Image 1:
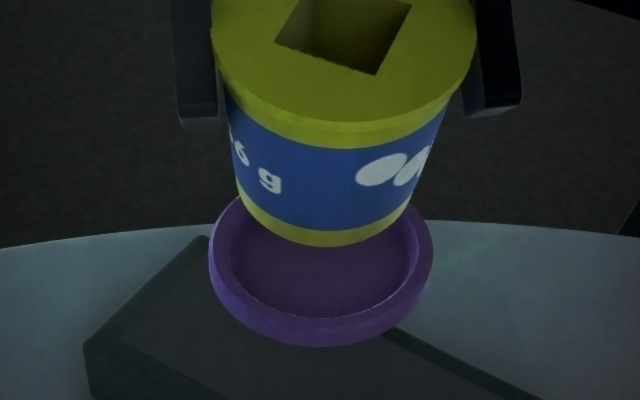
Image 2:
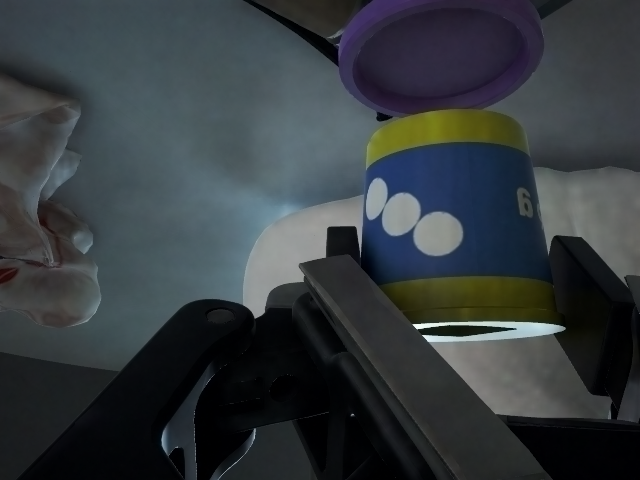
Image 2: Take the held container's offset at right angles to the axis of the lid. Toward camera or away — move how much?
0.6 mm toward the camera.

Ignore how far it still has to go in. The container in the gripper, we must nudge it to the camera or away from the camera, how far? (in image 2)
To the camera, 0.6 mm.

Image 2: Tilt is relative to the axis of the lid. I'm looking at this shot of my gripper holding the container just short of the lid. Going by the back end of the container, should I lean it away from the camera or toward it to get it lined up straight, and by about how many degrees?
Toward the camera, 9°

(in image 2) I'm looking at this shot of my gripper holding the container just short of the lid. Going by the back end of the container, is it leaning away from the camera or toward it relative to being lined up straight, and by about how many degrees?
Away from the camera, 9°
